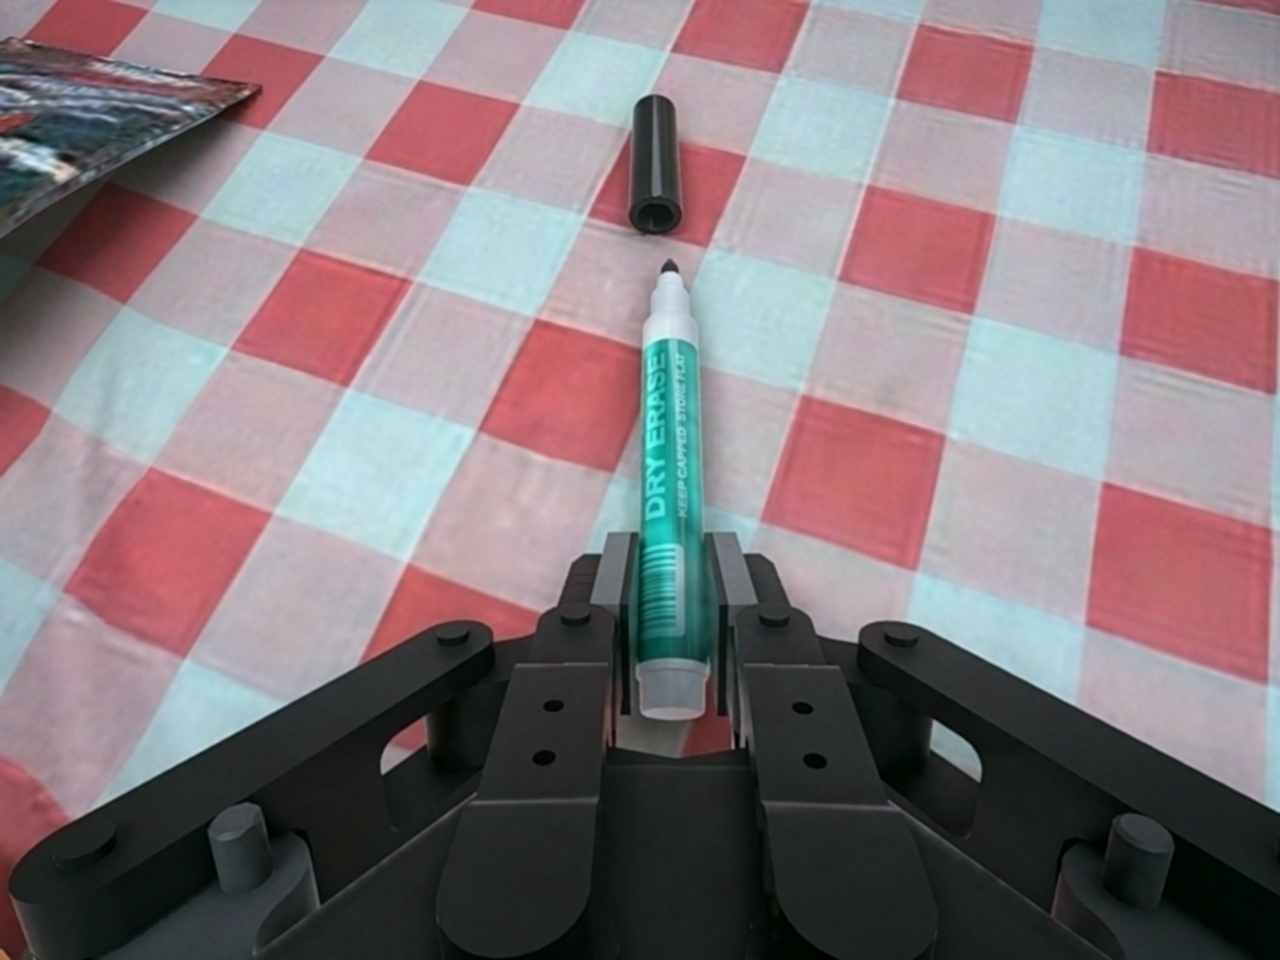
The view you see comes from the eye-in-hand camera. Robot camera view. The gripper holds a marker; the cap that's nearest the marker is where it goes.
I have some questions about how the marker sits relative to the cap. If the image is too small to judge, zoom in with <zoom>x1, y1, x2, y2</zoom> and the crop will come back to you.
<zoom>590, 150, 800, 360</zoom>
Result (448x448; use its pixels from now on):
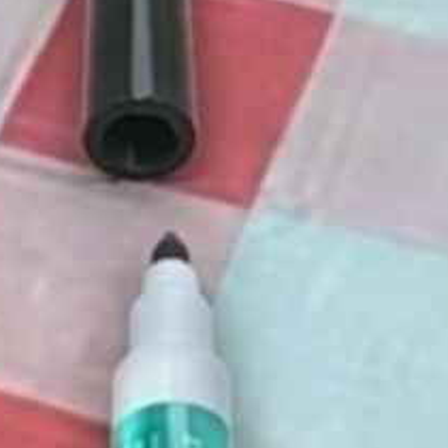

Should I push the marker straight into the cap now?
No. Tilt the marker's tail end 7° further from the camera, pivoting on its leading end. Move the marker 0.41 cm to the left and 0.23 cm further from the camera. Then guide it straight in.

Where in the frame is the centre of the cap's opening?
(139, 142)

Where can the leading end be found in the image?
(170, 234)

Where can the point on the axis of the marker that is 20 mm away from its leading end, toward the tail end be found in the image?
(170, 343)

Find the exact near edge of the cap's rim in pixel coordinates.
(138, 113)

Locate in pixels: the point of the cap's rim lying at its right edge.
(178, 141)

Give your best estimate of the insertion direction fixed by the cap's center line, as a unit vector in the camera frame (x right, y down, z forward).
[0.00, -0.92, 0.39]

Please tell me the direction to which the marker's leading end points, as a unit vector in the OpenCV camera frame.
[0.02, -0.86, 0.50]

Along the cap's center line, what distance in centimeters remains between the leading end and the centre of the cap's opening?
1.84 cm

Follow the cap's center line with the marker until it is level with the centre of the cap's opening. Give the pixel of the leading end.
(168, 129)
